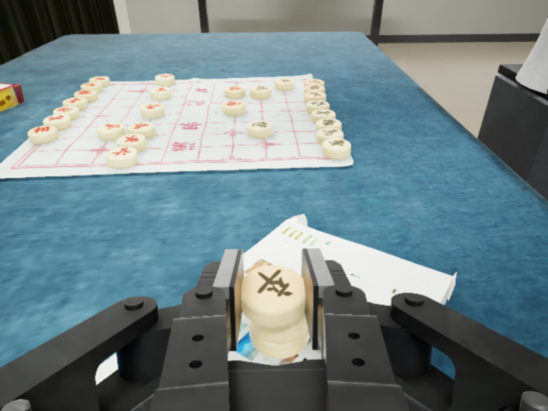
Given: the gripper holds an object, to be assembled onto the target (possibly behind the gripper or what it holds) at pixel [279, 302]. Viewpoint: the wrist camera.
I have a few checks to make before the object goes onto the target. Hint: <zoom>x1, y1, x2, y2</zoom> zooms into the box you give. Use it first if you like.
<zoom>190, 240, 350, 400</zoom>
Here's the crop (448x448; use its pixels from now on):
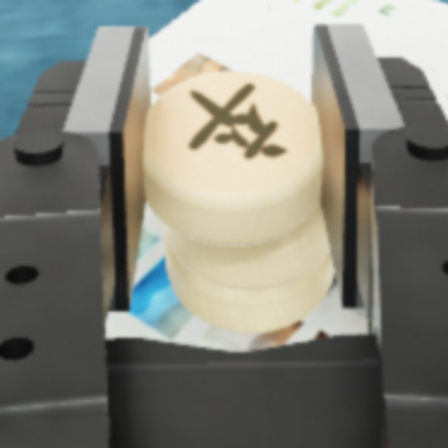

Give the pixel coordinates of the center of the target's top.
(250,175)

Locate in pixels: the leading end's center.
(232,180)

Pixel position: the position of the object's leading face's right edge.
(324,179)

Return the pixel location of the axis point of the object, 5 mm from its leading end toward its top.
(232,153)

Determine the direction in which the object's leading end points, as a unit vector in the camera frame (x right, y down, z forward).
[0.00, 0.85, 0.53]

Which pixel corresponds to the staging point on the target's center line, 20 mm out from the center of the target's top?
(250,68)

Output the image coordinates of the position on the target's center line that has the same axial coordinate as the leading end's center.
(250,164)

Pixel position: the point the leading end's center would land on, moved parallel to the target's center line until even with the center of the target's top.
(232,191)

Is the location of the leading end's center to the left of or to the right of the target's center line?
Left

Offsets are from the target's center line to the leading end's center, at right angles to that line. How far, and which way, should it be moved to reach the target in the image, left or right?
2.6 mm right

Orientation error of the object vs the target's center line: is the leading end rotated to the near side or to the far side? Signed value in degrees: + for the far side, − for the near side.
-1

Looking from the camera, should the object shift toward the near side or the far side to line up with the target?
Far side

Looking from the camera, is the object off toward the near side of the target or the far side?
Near side
